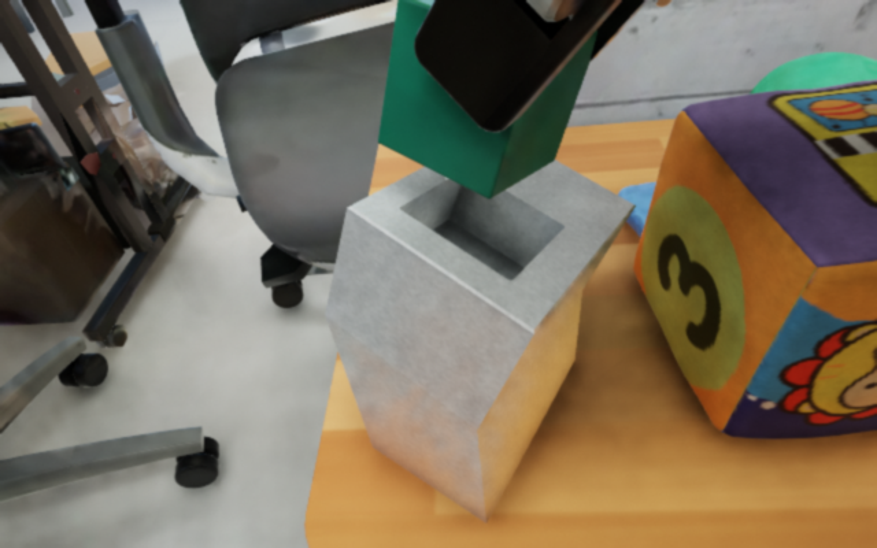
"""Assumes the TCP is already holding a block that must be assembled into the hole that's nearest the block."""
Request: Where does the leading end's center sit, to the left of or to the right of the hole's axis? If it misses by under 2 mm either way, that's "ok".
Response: left

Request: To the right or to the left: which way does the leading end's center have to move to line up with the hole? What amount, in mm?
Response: right, 9 mm

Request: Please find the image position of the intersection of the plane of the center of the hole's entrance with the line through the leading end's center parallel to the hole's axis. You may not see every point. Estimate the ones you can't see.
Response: [451, 202]

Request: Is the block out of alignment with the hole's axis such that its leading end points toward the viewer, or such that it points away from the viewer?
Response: toward

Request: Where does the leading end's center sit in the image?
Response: [469, 152]

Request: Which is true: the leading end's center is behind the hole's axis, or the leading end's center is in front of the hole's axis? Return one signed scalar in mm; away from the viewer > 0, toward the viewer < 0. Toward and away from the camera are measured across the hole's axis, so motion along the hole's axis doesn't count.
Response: 0

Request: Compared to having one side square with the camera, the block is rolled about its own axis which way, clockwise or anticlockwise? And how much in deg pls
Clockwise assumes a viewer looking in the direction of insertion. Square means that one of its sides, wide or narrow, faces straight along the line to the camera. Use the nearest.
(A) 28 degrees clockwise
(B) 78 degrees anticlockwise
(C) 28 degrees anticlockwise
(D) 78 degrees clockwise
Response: A

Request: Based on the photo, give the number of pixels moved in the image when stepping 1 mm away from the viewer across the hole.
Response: 2.3

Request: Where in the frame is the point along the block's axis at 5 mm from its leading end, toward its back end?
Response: [474, 131]

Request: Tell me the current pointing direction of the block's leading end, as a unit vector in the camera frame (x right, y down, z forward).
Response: [-0.19, 0.78, 0.60]

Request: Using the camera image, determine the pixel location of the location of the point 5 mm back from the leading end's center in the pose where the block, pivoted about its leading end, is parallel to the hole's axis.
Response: [476, 133]

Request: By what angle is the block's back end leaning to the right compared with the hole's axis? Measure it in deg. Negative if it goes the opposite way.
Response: -6

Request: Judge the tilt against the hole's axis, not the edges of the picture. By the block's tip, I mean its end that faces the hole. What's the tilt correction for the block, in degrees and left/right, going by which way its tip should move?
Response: 6° left

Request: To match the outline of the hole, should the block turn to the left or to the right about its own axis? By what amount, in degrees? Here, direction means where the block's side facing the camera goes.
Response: right, 3 degrees

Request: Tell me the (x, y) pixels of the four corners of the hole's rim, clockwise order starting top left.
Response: [398, 208], [467, 167], [565, 226], [511, 281]

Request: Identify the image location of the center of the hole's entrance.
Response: [486, 217]
